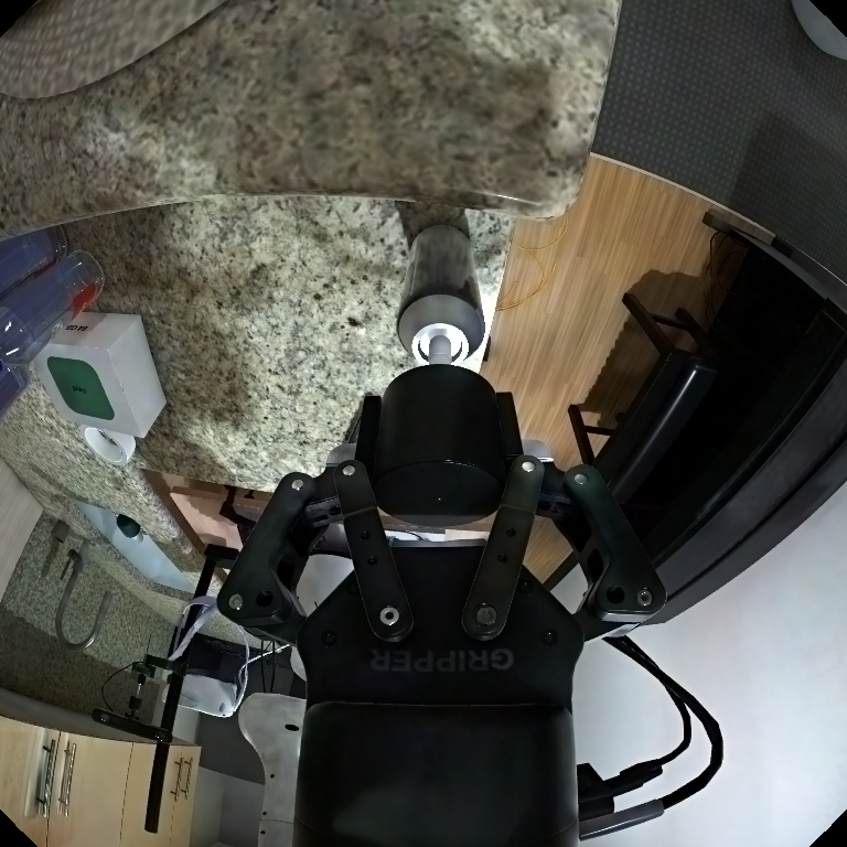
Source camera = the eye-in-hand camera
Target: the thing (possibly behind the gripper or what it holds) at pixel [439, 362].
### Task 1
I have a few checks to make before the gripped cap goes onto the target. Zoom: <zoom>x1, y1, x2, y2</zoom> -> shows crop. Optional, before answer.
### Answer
<zoom>360, 300, 540, 480</zoom>
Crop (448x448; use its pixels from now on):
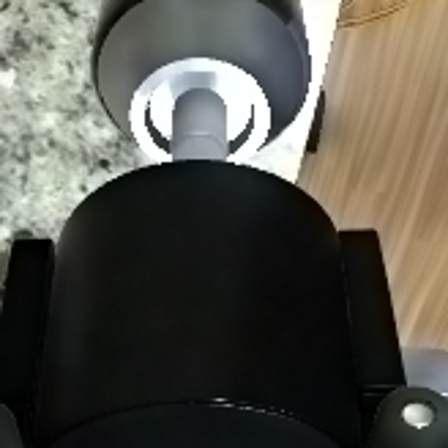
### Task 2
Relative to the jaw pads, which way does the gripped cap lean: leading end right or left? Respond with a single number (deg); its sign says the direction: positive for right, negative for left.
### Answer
1
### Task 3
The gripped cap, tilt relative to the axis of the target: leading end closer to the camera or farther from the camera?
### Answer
closer
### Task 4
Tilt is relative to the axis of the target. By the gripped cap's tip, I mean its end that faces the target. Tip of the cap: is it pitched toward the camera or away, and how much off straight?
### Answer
Toward, 6°
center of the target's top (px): [199, 156]
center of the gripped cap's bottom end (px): [199, 265]
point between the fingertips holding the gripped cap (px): [198, 266]
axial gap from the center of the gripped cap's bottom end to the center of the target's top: 32.2 mm
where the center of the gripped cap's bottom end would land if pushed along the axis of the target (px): [201, 158]
